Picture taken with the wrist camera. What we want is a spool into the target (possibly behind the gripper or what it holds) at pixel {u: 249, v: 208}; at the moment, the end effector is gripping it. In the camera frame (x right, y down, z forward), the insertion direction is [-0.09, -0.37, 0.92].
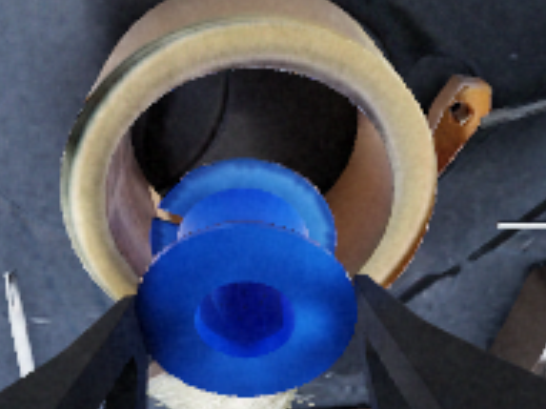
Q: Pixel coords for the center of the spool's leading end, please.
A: (242, 241)
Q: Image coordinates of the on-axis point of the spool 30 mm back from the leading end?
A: (244, 310)
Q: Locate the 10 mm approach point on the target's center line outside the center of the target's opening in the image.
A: (250, 229)
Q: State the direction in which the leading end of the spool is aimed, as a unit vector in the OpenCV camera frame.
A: [-0.08, -0.33, 0.94]
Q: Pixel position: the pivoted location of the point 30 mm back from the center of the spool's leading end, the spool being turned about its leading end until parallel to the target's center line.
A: (247, 315)
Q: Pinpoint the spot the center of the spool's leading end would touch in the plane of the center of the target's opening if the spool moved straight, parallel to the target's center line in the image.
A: (242, 234)
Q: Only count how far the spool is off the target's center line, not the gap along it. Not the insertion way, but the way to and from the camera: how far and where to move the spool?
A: 8 mm closer to the camera
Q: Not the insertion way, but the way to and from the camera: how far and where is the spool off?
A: 8 mm too far from the camera
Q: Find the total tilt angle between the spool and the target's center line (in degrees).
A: 3°
